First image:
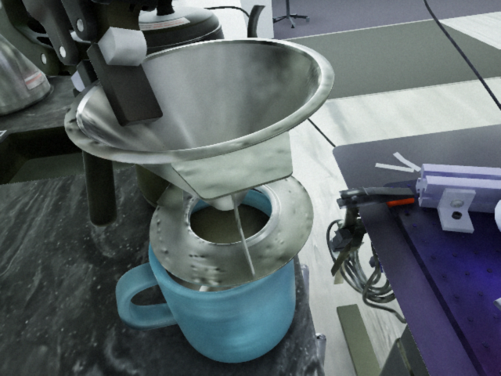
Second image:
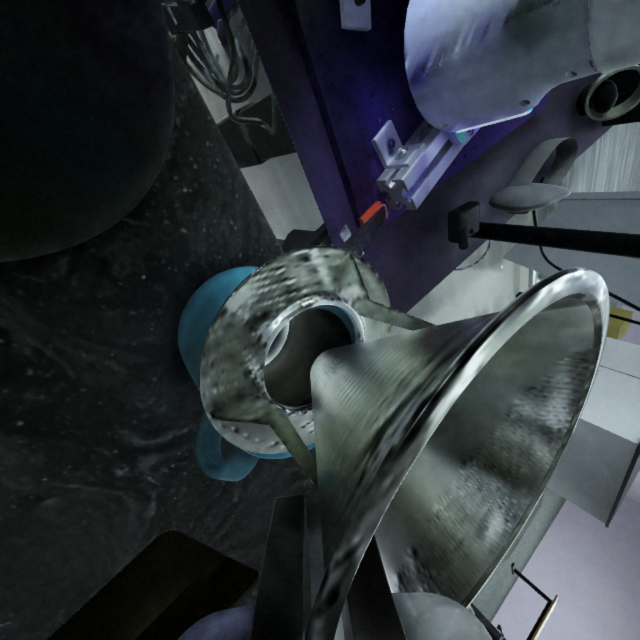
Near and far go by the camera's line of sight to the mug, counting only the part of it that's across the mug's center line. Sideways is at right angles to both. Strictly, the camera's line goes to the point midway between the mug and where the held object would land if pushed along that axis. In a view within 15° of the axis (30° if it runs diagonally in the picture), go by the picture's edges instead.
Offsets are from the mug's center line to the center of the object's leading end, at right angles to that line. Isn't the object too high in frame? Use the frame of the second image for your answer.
Yes
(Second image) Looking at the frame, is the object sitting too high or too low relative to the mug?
Too high
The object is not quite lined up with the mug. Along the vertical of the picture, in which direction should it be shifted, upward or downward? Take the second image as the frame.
Downward
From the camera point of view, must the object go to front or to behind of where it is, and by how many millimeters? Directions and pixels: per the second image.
To behind, 10.1 mm
